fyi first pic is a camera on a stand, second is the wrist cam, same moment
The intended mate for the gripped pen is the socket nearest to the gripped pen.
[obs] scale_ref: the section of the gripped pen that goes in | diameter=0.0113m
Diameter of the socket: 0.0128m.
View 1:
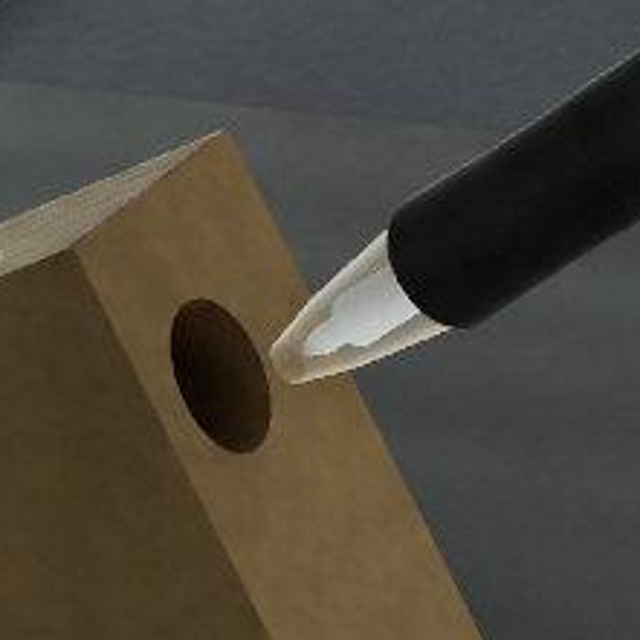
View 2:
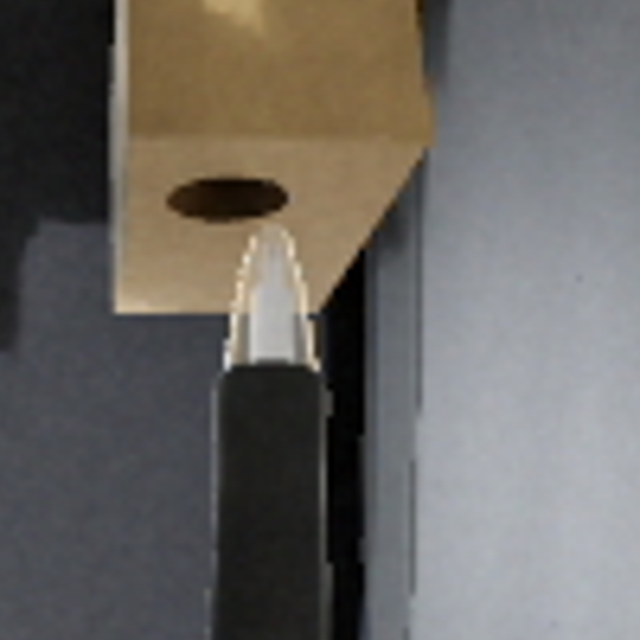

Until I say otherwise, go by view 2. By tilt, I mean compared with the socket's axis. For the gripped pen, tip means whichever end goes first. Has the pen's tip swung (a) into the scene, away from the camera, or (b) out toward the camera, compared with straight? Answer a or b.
a
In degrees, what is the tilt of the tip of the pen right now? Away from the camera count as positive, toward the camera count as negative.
+10°
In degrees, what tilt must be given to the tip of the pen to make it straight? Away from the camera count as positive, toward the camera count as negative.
-10°
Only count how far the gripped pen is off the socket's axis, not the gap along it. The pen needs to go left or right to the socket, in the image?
Left
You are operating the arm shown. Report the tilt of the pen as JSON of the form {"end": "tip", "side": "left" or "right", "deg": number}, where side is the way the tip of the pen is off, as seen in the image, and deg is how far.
{"end": "tip", "side": "right", "deg": 2}
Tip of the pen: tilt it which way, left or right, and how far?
2° to the left
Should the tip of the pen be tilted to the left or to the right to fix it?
The tip should be tilted to the left.
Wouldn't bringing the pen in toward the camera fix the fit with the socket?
Yes
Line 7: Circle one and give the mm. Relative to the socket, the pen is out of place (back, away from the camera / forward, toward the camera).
Back, away from the camera, 2 mm
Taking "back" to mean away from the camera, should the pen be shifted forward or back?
forward
